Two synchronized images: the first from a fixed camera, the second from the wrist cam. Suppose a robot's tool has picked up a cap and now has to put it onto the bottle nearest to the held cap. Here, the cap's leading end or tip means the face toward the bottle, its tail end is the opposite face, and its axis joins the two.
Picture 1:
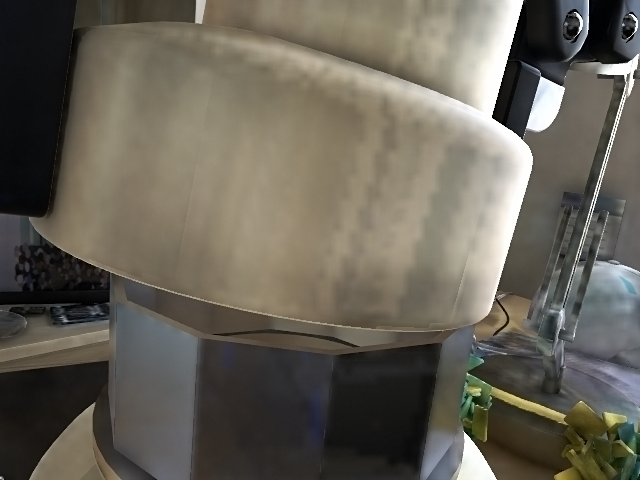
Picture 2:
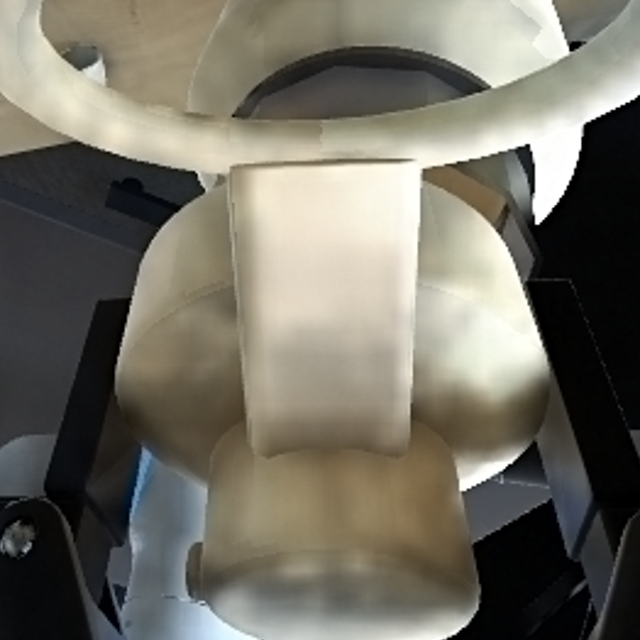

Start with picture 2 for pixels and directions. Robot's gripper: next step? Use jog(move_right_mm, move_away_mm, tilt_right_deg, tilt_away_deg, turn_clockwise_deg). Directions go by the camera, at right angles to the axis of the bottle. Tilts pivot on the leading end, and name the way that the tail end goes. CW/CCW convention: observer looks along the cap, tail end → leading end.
jog(6.7, -4.5, -8, 0, 0)
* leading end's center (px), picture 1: (272, 250)
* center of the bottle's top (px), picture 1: (296, 276)
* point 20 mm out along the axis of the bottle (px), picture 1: (306, 166)
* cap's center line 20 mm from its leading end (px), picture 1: (298, 131)
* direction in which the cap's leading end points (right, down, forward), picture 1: [-0.22, 0.96, 0.14]
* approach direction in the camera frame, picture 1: [-0.10, 0.97, 0.20]
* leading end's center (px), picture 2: (320, 306)
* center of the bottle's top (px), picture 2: (360, 271)
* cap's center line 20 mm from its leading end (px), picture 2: (324, 397)
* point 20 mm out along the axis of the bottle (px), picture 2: (353, 357)
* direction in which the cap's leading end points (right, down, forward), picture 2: [0.08, -0.64, 0.76]
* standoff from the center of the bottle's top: 6.0 mm
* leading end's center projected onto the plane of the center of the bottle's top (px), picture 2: (323, 282)
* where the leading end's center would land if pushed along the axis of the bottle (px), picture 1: (269, 285)

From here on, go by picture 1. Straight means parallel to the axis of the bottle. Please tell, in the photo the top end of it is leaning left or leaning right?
right
